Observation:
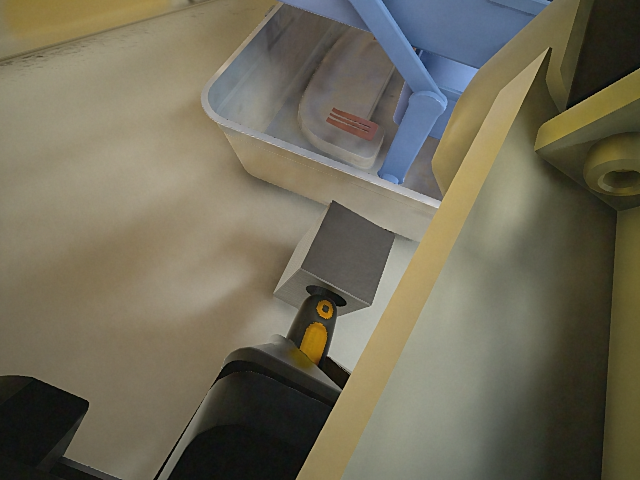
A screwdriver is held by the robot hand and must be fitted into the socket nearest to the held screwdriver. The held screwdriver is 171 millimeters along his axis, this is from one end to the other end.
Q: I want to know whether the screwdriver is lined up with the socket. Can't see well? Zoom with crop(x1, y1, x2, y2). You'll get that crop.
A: crop(280, 260, 380, 360)
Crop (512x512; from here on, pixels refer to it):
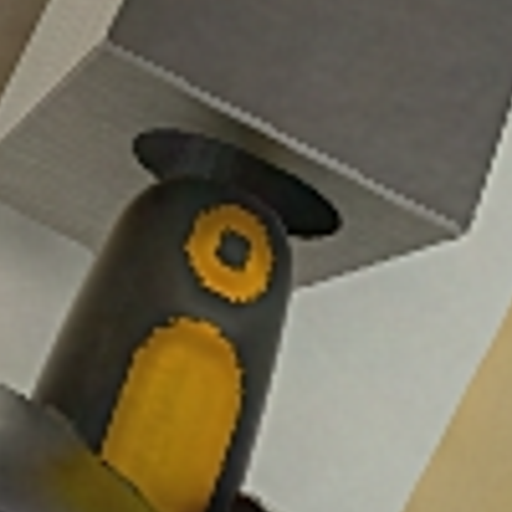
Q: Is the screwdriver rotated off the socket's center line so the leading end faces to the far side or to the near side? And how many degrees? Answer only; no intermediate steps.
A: far side, 12 degrees
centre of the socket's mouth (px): (234, 185)
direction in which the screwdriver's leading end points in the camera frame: [0.30, -0.72, 0.62]
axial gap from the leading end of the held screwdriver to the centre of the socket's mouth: 1.9 mm
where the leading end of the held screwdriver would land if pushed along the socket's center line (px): (227, 184)
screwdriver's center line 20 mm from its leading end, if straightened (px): (121, 436)
